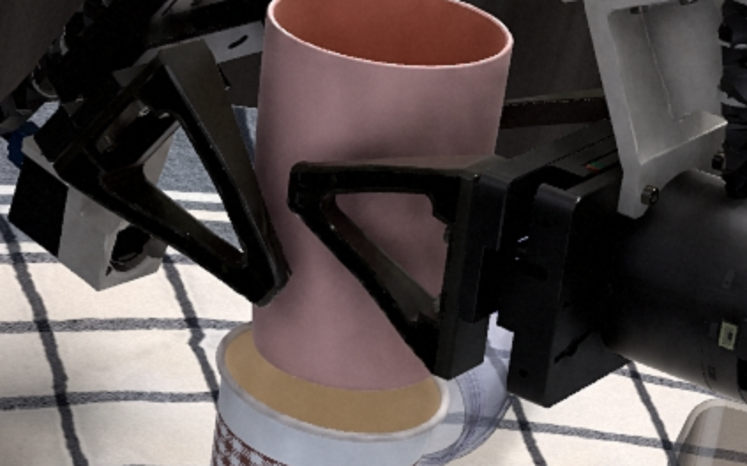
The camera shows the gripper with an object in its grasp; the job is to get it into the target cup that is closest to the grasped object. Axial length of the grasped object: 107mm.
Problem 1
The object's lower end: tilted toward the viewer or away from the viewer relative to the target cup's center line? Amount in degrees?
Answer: 2.8 deg toward
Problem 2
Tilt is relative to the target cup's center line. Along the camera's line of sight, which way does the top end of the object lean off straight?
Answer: Away from the camera
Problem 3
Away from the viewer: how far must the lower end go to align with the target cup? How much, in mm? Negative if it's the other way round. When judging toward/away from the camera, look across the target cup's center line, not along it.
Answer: -1.7
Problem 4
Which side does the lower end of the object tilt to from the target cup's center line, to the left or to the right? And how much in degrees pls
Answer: 5.9 deg right
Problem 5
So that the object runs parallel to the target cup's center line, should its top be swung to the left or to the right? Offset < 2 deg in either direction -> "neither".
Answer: right
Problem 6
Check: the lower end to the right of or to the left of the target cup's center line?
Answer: right
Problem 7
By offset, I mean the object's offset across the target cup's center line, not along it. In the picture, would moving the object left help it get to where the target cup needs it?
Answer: Yes
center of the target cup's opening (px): (334, 373)
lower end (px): (346, 351)
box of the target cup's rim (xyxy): [224, 318, 440, 432]
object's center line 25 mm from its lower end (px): (356, 277)
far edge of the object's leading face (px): (356, 314)
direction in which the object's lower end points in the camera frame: [-0.13, 0.90, 0.41]
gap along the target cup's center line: 7.5 mm
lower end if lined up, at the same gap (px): (339, 352)
